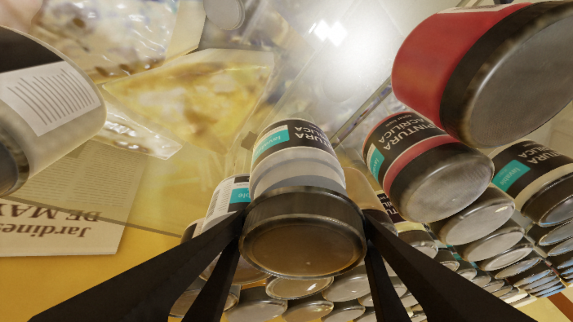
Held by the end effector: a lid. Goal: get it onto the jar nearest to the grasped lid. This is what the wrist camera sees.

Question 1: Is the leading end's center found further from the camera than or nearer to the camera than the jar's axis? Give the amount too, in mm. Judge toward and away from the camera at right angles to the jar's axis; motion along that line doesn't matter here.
Further, 1 mm

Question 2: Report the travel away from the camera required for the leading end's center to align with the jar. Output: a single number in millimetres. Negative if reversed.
-1
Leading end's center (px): (304, 228)
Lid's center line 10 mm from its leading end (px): (303, 244)
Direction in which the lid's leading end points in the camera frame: [0.01, -0.61, 0.79]
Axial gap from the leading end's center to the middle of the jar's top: 12 mm
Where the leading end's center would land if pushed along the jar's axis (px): (301, 212)
